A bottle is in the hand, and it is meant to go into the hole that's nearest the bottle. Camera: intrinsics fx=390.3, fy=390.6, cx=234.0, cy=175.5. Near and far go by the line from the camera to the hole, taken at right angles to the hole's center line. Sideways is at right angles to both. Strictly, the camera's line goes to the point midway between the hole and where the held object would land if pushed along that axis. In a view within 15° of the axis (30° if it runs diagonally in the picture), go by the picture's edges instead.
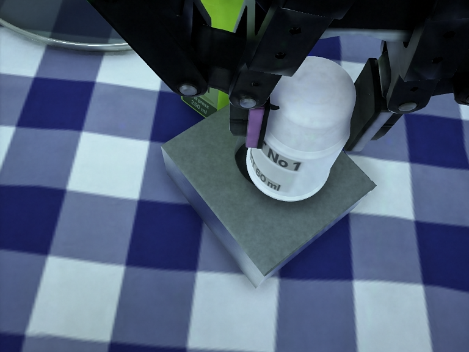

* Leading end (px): (287, 161)
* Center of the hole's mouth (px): (275, 153)
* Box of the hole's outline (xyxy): [234, 119, 315, 191]
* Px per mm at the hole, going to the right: 1.8
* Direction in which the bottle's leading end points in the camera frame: [-0.02, 0.35, 0.94]
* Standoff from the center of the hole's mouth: 6.0 mm
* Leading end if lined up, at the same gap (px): (277, 148)
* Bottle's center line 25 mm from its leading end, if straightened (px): (297, 137)
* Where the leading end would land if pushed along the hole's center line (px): (285, 166)
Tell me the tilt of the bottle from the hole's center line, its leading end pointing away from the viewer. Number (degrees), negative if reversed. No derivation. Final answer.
5
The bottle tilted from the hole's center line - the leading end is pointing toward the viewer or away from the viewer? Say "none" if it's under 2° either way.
Away
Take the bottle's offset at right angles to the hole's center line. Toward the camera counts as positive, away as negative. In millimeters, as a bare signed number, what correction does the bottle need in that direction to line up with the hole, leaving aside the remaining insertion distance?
-5.2
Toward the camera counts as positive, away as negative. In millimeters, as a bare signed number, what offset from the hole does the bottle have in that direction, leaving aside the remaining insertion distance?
5.2
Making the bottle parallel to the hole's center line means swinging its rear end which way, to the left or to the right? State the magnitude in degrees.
1° right
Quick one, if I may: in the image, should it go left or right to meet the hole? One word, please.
left
